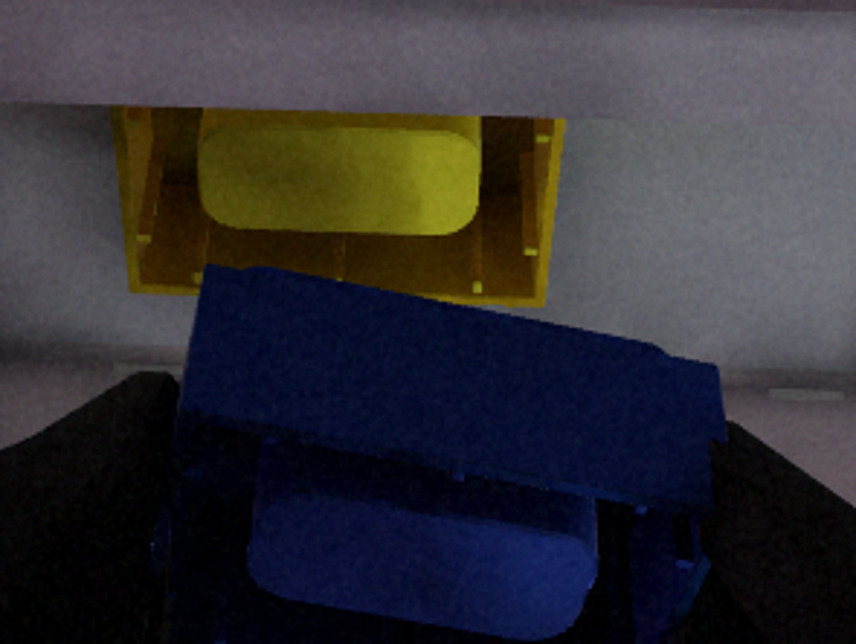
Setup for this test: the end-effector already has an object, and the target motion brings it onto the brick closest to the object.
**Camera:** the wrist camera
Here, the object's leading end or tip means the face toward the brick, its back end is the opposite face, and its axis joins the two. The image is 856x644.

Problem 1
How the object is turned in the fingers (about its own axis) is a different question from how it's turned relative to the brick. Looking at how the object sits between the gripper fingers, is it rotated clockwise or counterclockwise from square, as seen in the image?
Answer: Clockwise
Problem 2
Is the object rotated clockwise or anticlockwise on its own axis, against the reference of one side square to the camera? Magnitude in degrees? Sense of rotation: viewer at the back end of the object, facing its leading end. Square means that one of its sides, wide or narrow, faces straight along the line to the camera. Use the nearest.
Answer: 12° clockwise
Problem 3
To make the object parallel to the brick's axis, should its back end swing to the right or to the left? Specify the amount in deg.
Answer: 1° right
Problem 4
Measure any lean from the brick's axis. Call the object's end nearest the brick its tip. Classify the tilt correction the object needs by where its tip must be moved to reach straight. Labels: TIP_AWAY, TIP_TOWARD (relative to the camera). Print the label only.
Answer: TIP_TOWARD
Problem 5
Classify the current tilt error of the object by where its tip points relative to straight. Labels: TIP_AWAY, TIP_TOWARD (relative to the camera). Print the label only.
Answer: TIP_AWAY
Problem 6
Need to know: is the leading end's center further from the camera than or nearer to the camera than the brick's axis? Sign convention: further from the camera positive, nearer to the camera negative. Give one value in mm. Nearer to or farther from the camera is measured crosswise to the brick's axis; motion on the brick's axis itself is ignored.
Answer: -0.6
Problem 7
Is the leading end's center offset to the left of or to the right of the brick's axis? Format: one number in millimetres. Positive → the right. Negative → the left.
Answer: 10.1
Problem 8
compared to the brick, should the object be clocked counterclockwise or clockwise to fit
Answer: counterclockwise
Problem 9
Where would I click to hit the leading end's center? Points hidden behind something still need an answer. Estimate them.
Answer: (427, 404)
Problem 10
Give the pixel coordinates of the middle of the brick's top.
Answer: (337, 194)
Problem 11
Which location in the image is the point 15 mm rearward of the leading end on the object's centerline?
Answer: (423, 515)
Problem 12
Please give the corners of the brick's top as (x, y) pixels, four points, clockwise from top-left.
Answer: (102, 65), (572, 82), (546, 309), (127, 295)
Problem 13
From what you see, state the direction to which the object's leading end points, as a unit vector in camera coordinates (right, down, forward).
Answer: [0.03, -0.69, 0.72]
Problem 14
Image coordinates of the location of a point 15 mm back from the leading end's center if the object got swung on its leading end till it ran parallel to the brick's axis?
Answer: (425, 522)
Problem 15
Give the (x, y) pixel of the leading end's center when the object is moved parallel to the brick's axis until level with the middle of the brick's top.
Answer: (430, 194)
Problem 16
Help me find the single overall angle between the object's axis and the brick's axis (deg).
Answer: 4
